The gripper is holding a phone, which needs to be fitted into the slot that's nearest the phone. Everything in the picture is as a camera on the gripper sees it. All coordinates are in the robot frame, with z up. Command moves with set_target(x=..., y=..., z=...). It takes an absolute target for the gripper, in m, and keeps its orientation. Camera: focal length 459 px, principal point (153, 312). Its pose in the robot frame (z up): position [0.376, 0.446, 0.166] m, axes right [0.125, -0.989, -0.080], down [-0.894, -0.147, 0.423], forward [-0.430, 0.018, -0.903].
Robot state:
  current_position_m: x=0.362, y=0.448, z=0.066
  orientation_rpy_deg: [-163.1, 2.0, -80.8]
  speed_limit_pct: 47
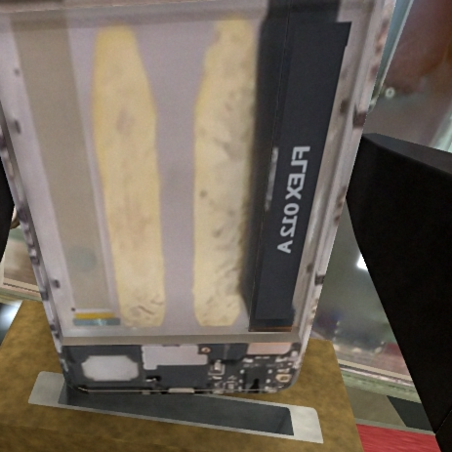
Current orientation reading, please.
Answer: [-163.1, 2.0, -80.8]
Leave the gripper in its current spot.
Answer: set_target(x=0.362, y=0.448, z=0.066)
